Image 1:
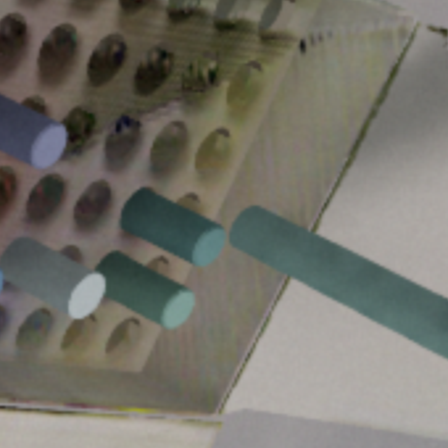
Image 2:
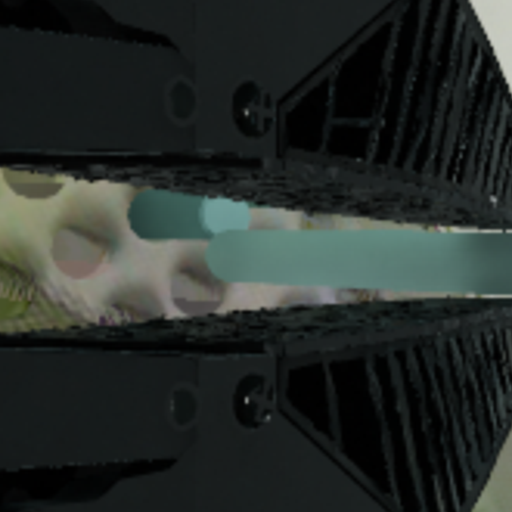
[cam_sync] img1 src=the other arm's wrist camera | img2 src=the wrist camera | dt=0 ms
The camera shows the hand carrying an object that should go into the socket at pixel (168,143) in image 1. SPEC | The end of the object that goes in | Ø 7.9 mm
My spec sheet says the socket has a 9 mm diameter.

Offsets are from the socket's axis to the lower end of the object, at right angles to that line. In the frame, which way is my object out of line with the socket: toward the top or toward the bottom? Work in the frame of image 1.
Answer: bottom
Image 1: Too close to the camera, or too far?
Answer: Too close.
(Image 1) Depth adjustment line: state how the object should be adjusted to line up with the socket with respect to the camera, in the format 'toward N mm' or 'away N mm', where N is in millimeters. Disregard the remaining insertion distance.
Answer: away 2.5 mm
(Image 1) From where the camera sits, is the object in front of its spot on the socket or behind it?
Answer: in front
